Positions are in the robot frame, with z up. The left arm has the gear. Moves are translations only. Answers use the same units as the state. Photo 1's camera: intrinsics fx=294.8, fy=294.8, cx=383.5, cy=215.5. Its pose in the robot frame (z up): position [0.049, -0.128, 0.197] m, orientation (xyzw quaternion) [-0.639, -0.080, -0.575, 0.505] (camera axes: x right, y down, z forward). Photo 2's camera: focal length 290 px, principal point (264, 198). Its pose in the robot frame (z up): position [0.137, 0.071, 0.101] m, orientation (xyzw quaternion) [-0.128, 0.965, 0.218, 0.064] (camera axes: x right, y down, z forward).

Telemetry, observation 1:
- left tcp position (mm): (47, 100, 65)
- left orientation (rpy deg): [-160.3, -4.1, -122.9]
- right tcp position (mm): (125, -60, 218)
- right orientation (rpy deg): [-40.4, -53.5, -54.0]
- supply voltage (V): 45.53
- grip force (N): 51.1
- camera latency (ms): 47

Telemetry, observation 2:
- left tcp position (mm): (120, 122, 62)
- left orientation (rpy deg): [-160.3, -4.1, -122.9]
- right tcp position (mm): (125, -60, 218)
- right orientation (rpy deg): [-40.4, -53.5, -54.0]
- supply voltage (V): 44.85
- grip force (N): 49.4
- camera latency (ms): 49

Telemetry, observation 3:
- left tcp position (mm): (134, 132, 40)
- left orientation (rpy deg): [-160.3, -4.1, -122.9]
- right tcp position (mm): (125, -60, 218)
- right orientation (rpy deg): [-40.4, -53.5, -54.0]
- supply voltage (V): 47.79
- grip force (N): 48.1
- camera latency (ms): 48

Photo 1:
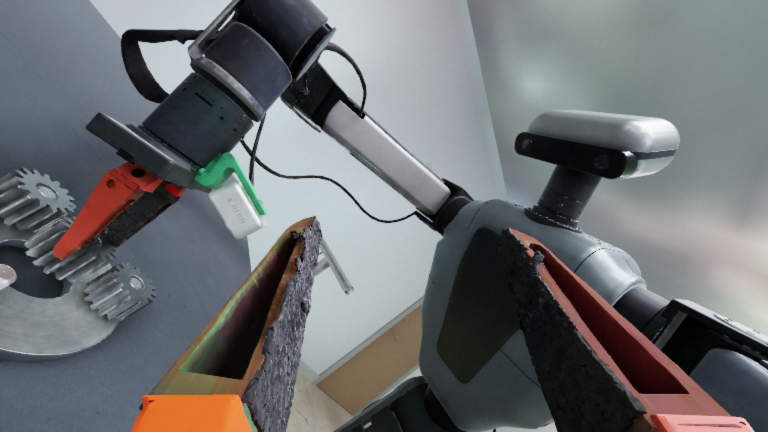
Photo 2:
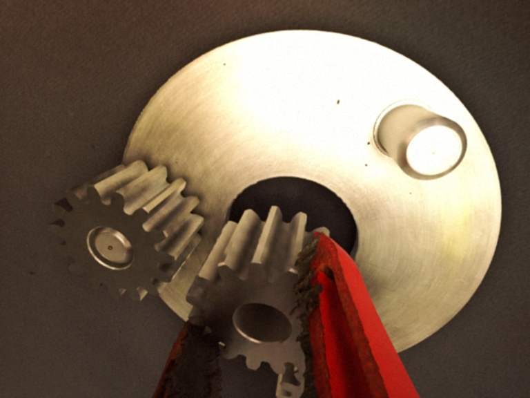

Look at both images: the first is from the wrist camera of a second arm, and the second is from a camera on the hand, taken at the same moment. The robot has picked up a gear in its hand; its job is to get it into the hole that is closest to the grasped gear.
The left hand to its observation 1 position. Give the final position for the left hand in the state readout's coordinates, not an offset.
(47, 100, 65)
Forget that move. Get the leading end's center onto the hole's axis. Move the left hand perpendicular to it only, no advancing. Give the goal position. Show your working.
Now at (134, 132, 40)
Move by (-2, 0, 0)
x: 134 - 2 = 132
y: 132 + 0 = 132
z: 40 + 0 = 40
Answer: (132, 132, 40)
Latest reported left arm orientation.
[-160.3, -4.1, -122.9]
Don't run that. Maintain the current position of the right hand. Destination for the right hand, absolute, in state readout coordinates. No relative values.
(125, -60, 218)
